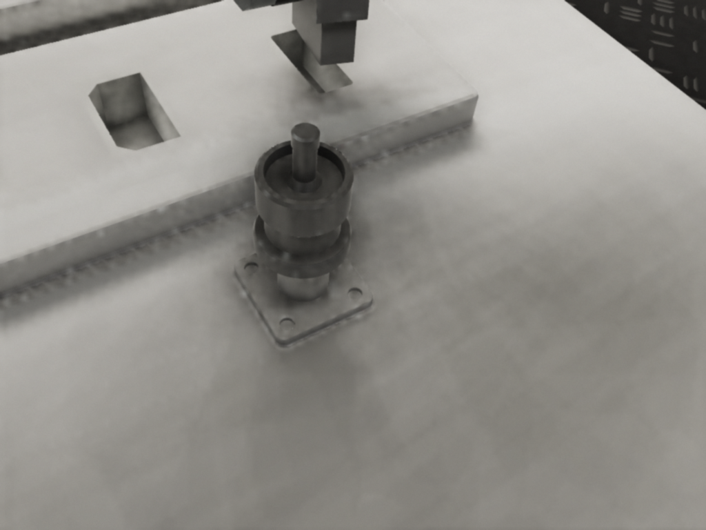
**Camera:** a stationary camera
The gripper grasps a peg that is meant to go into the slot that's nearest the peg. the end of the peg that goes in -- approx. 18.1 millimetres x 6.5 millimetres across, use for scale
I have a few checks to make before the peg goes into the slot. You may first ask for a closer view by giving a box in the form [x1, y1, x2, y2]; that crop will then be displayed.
[210, 0, 420, 210]
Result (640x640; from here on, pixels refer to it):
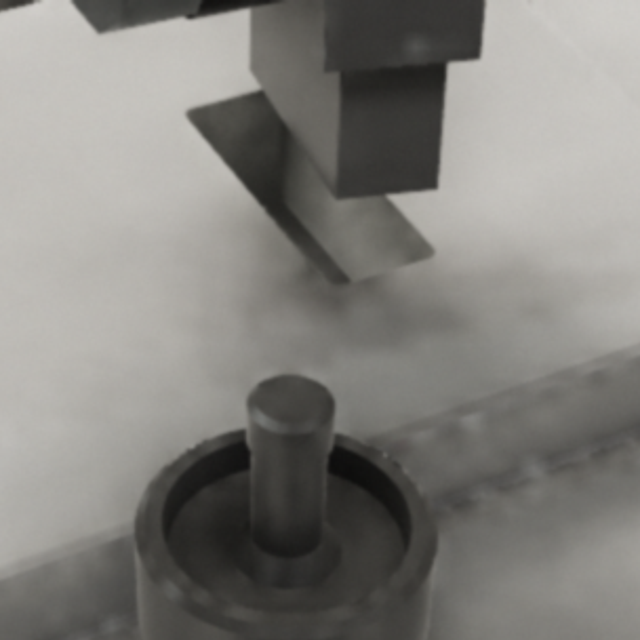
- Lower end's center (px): (340, 127)
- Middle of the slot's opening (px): (307, 180)
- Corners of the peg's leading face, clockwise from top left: (248, 69), (344, 61), (438, 189), (335, 200)
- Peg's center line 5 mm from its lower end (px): (343, 48)
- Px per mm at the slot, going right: 15.2
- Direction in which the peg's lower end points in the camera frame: [-0.07, 0.73, 0.68]
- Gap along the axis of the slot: 6.9 mm
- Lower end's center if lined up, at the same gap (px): (310, 87)
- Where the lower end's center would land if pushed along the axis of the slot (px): (335, 219)
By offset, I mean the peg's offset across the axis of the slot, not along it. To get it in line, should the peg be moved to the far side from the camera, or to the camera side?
To the far side from the camera, 4.0 mm.
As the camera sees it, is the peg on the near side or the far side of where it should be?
the near side
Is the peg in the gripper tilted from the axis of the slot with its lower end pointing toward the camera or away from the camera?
Toward
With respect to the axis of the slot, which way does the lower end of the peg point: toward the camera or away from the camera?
Toward
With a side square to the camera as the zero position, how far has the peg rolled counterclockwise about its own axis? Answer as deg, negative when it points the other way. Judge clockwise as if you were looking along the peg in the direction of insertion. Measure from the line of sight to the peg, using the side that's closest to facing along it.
19
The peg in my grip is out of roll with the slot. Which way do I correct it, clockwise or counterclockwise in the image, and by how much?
Counterclockwise, by 12°.
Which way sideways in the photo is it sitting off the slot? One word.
right
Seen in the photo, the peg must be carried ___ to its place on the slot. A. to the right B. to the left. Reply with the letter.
B
